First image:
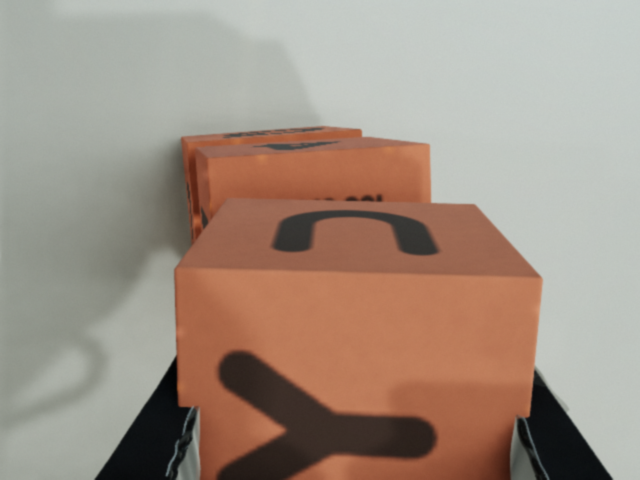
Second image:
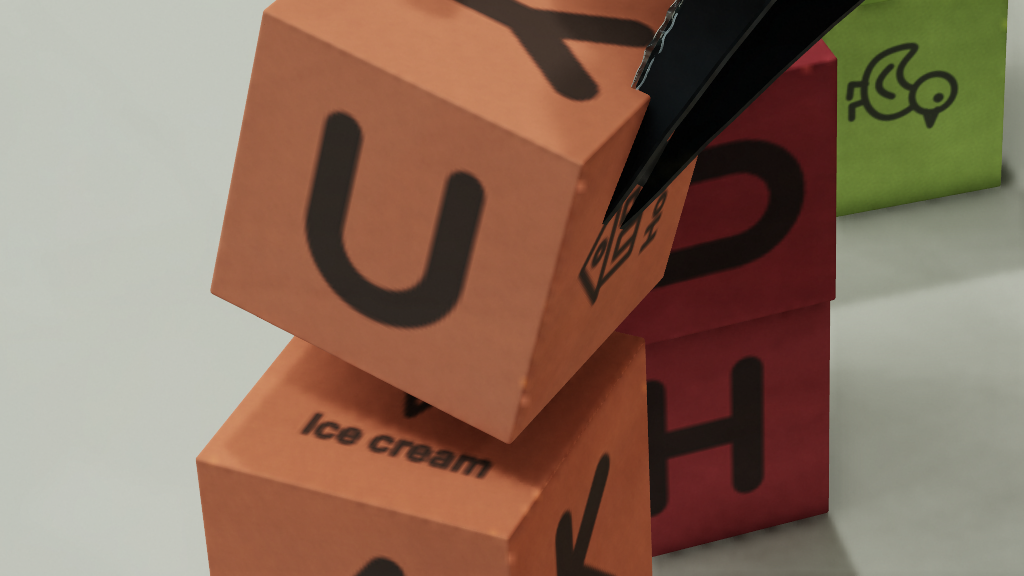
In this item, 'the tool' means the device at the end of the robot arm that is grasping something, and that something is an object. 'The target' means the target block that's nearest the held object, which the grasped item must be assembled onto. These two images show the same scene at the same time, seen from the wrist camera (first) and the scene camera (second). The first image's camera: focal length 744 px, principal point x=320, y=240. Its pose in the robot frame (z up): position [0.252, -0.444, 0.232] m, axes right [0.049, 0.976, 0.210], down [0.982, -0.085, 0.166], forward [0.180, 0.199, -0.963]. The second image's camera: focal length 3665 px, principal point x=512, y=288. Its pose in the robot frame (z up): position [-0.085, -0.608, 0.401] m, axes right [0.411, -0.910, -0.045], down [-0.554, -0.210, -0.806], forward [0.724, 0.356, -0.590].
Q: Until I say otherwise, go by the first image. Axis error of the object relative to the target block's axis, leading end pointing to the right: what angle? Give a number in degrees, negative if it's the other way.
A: 13.3
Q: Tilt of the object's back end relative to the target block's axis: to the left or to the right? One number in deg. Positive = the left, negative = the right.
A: 13.3
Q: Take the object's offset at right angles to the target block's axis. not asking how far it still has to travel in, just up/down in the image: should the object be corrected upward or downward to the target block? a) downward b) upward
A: b
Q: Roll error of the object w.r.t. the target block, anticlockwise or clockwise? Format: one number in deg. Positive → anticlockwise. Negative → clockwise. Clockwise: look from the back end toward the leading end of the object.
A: -3.7
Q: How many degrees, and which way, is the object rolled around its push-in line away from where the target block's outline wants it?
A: 3.7° clockwise.
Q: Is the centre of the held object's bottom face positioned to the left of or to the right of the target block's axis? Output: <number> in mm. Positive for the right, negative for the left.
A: 1.1
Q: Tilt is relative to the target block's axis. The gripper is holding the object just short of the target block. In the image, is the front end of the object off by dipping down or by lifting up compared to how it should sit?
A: up
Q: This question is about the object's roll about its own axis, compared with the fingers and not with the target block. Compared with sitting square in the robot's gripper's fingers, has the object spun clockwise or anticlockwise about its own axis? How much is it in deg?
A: 0.3 degrees clockwise
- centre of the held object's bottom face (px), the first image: x=347, y=318
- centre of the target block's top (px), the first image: x=327, y=262
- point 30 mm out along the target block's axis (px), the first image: x=363, y=295
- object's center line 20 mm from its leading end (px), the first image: x=348, y=357
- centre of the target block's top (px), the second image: x=423, y=396
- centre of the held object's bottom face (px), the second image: x=441, y=285
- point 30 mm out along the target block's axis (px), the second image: x=411, y=227
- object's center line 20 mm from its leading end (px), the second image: x=467, y=176
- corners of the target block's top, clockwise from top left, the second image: x=346, y=266, x=648, y=336, x=509, y=540, x=191, y=458
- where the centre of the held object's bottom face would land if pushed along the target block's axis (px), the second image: x=446, y=359
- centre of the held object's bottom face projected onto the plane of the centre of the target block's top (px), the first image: x=332, y=302
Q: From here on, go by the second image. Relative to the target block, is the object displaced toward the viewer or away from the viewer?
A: Away from the viewer
